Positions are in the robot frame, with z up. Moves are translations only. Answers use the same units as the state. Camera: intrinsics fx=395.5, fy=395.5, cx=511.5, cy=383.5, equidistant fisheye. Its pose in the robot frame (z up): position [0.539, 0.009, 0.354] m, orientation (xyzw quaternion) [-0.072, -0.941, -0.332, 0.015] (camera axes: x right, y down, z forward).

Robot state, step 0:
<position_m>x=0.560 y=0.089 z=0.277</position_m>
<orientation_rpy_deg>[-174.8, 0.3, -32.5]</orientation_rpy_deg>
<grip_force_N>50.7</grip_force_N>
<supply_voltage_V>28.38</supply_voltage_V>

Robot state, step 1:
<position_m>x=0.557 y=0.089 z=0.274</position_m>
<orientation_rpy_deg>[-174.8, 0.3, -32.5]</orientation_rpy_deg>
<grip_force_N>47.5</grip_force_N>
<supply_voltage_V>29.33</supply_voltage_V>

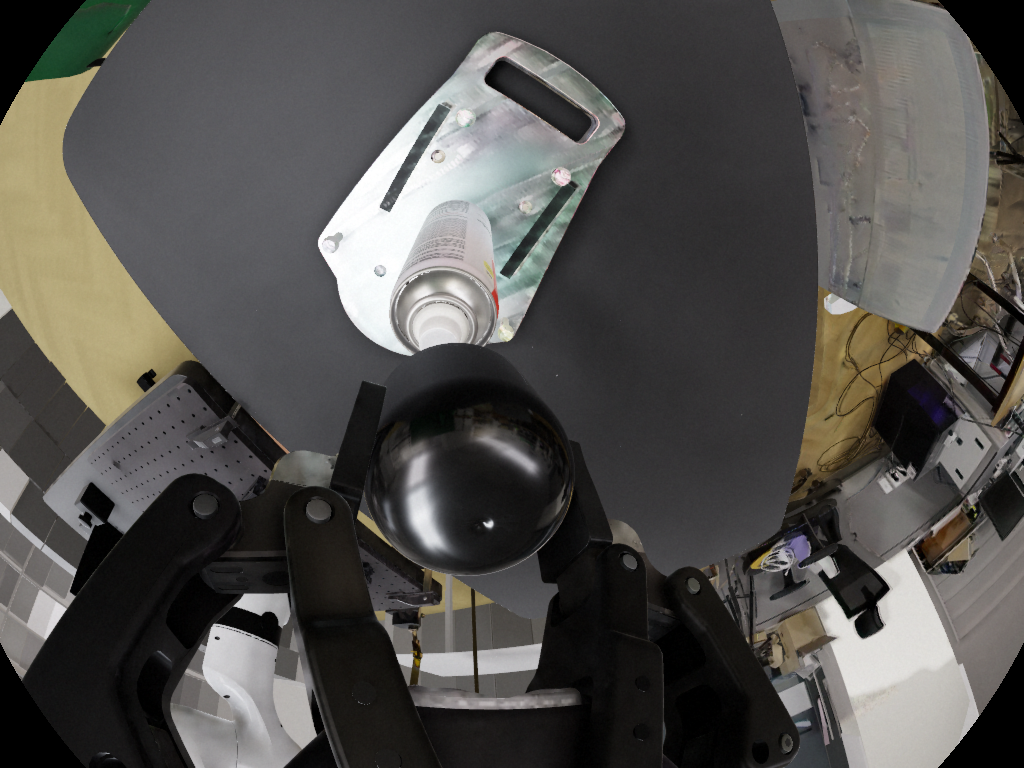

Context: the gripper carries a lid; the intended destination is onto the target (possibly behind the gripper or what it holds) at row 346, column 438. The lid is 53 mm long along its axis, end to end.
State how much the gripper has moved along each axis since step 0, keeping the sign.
x=-0.003 y=0.000 z=-0.003
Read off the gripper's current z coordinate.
0.274 m
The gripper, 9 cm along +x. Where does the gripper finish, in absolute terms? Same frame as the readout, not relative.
x=0.647 y=0.089 z=0.274
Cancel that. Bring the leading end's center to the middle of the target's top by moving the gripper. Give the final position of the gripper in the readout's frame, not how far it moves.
x=0.565 y=0.087 z=0.229
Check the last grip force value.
47.5 N
